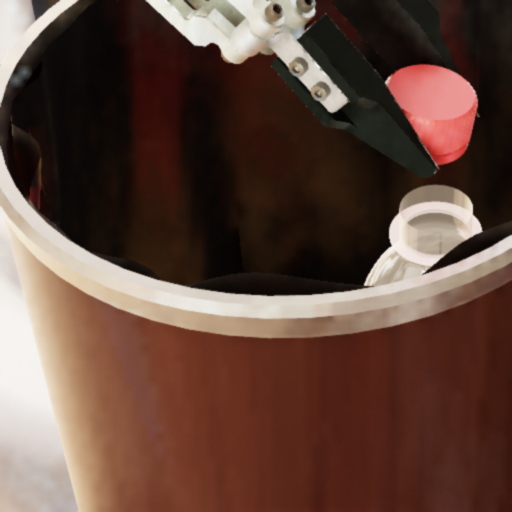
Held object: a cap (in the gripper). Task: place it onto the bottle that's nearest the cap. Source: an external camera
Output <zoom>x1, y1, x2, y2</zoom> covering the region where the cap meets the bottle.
<zoom>212, 50, 512, 350</zoom>
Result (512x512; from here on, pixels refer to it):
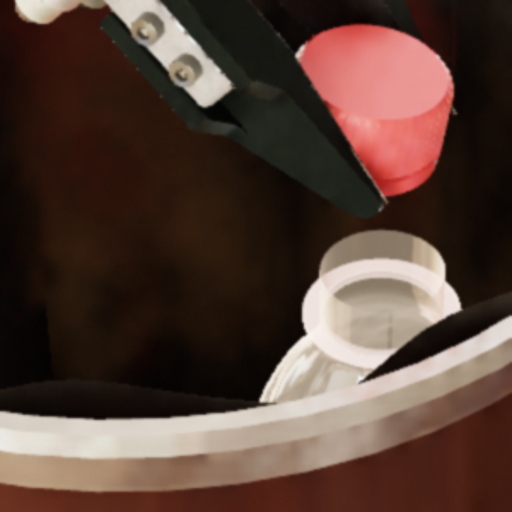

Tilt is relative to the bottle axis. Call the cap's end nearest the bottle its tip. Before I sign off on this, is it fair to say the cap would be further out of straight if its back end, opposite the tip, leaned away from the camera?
No
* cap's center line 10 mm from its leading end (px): [367, 102]
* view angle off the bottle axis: 48°

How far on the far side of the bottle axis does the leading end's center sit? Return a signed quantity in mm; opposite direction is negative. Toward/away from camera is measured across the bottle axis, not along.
-8

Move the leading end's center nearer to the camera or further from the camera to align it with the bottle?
further

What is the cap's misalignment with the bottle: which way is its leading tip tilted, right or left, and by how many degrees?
Left, 9 degrees

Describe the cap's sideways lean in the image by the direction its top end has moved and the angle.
Right, 9°
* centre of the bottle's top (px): [381, 309]
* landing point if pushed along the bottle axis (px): [355, 335]
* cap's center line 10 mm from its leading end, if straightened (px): [358, 100]
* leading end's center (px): [358, 142]
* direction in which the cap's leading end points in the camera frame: [-0.09, 0.69, 0.72]
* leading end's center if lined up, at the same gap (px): [386, 117]
